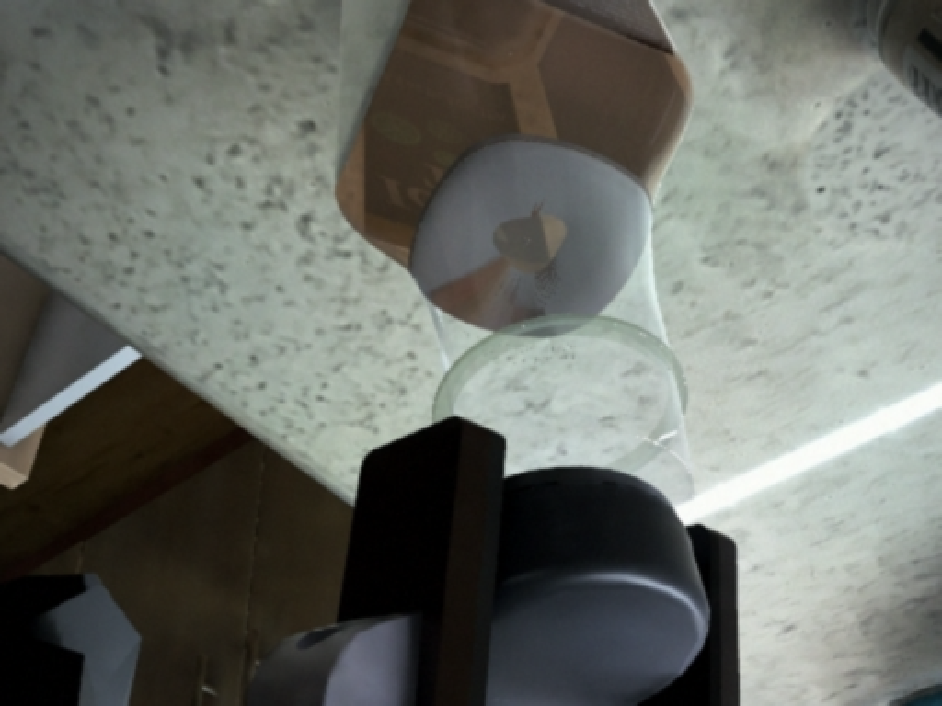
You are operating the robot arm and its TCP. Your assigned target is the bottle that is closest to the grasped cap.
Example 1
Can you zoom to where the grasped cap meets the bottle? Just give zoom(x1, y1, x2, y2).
zoom(230, 216, 720, 706)
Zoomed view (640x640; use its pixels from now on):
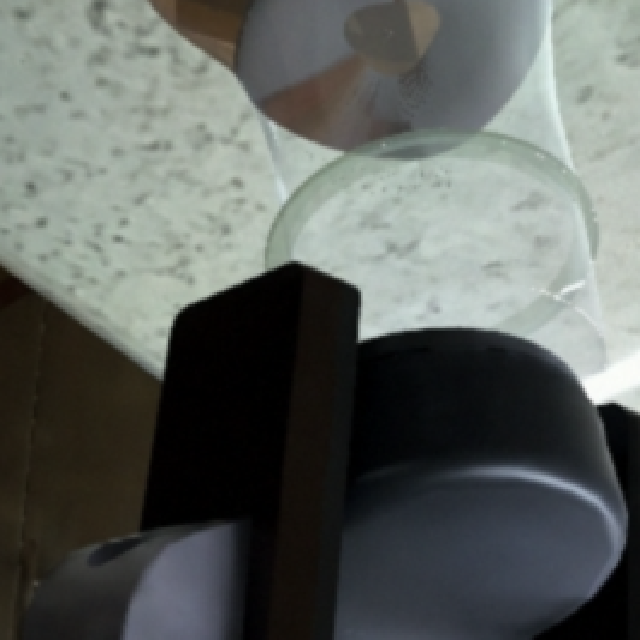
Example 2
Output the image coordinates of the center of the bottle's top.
(464, 385)
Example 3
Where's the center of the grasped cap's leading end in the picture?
(406, 447)
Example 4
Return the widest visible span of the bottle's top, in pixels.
293 px
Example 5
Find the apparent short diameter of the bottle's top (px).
177 px
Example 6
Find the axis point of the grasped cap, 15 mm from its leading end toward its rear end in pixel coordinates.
(438, 574)
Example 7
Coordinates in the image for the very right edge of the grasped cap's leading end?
(589, 404)
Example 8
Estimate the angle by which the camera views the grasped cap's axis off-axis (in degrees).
56 degrees
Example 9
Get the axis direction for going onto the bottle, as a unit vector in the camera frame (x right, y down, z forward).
[-0.08, -0.68, 0.73]
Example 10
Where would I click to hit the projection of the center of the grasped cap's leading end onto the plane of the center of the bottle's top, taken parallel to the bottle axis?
(401, 417)
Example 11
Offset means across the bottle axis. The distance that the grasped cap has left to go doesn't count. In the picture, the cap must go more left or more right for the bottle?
More right
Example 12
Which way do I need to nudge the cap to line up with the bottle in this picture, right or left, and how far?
Right, 7.3 mm
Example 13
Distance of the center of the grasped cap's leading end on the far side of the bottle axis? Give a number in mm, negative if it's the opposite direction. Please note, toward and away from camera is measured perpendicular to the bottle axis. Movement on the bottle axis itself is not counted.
3.7
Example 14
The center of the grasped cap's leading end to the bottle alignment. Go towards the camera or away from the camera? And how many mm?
towards, 3.7 mm
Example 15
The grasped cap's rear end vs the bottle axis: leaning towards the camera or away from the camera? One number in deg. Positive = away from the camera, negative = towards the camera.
1
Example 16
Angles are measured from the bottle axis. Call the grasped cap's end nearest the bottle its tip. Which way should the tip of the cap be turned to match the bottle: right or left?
Right
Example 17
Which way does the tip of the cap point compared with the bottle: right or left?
Left
